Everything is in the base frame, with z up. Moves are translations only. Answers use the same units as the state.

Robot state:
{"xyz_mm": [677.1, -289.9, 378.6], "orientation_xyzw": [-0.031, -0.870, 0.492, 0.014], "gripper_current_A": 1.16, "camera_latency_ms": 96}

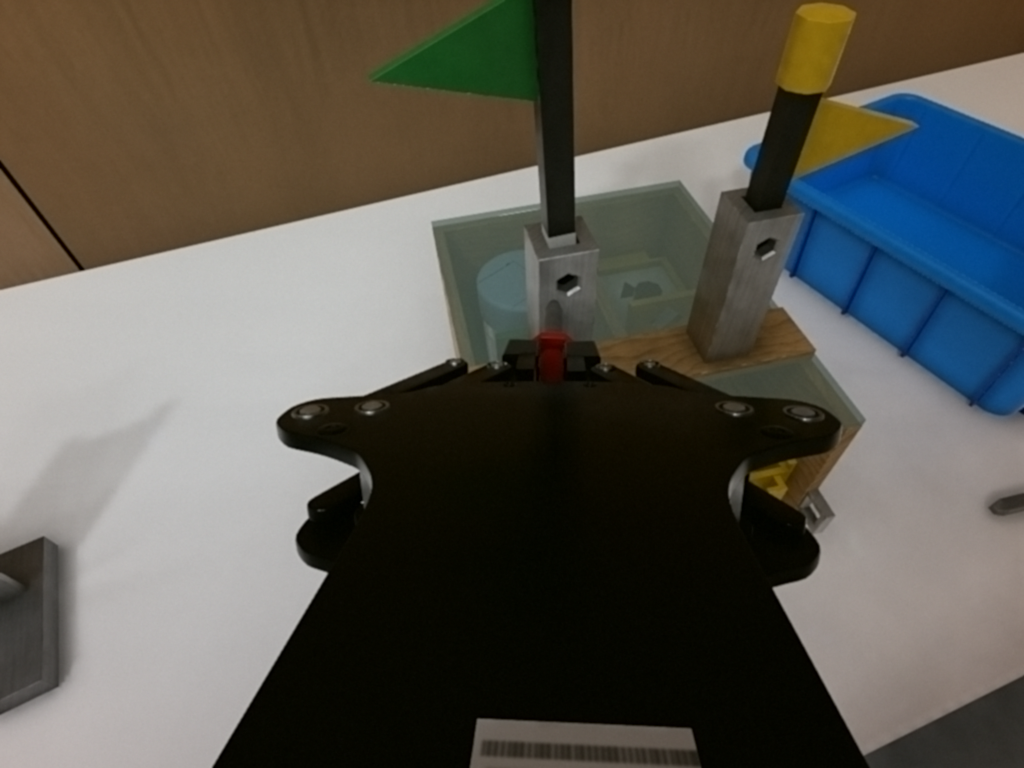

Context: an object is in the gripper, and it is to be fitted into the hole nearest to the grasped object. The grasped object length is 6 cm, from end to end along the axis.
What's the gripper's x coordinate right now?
677.1 mm
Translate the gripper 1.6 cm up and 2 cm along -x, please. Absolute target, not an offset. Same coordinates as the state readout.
[657.1, -289.9, 394.6]
